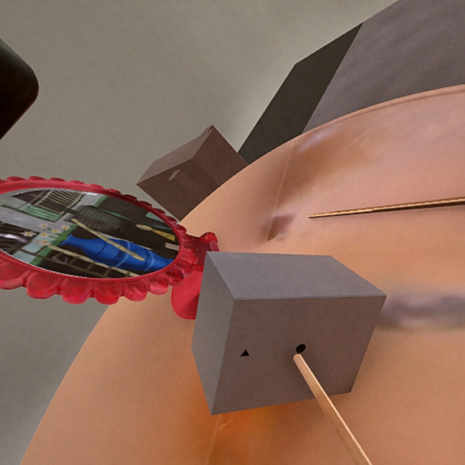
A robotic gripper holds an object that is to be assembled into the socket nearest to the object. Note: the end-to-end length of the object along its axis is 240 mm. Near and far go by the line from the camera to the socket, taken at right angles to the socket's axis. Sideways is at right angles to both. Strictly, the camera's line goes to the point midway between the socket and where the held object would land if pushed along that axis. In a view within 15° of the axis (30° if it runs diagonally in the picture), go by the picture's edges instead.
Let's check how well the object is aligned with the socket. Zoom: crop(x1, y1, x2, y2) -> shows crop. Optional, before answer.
crop(260, 320, 360, 420)
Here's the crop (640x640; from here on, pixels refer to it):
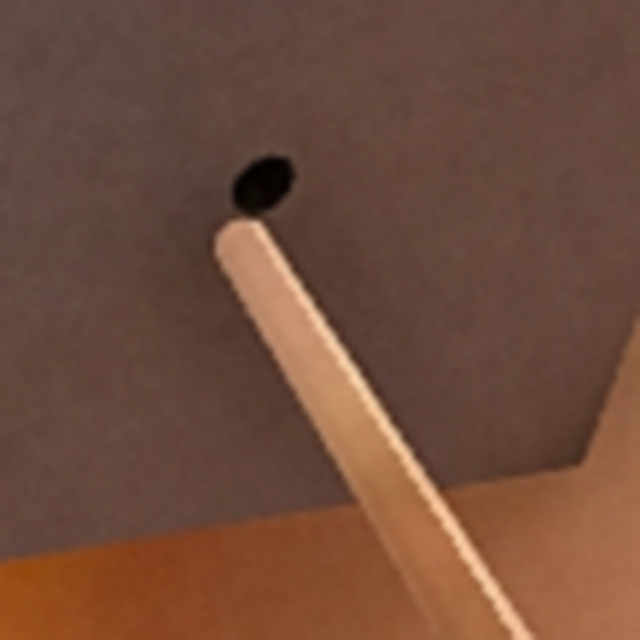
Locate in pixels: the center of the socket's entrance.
[263, 184]
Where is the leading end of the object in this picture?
[241, 244]
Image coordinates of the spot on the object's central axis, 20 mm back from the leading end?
[365, 446]
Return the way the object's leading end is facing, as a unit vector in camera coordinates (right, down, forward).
[-0.17, -0.21, 0.96]
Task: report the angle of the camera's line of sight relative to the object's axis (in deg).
40
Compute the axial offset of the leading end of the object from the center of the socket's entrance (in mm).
1.6
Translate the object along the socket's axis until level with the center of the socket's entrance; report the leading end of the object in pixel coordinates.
[230, 228]
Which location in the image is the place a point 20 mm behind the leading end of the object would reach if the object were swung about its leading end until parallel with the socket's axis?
[406, 476]
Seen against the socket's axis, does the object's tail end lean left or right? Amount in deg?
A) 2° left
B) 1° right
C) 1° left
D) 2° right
A
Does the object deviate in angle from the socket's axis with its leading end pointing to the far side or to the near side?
Far side
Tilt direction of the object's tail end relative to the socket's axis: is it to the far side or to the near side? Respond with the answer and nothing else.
Near side
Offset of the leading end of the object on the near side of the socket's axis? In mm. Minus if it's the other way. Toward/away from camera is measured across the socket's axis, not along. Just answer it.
-1.5
